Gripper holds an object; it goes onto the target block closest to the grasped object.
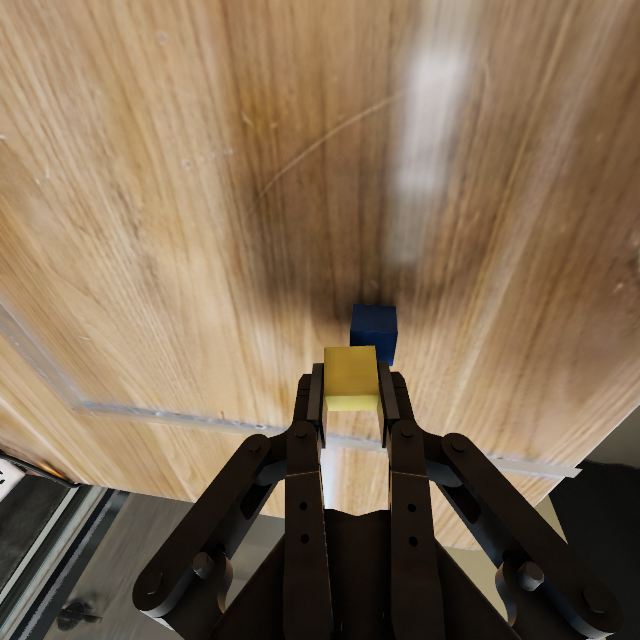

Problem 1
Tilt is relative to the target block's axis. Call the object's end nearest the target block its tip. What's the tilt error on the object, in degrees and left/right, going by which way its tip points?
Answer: 7° left
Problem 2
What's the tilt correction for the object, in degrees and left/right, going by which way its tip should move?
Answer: 7° right
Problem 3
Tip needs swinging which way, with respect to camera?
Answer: Away from the camera.
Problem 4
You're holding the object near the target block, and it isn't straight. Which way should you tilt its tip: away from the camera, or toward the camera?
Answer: away
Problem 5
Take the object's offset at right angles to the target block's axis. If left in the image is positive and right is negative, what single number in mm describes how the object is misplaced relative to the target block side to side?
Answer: +11.9 mm
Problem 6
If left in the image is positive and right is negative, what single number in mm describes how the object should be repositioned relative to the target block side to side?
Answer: -11.9 mm
